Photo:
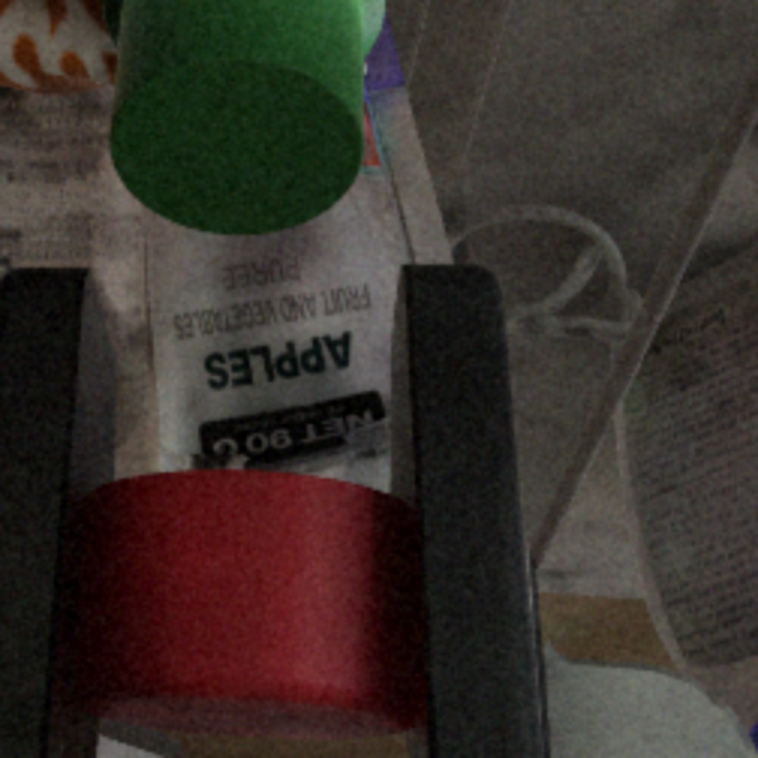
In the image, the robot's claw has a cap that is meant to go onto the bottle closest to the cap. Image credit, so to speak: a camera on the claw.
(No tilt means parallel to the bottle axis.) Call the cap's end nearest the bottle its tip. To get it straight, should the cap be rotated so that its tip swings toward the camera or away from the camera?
Away from the camera
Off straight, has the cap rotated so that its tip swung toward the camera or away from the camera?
Toward the camera
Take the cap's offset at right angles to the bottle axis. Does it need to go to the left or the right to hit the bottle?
left
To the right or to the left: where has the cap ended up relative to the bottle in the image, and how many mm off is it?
To the right, 2.0 mm
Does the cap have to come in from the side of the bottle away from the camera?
Yes
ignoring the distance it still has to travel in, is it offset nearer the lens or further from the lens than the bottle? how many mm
further from the lens, 5.3 mm
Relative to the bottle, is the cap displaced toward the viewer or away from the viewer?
Away from the viewer
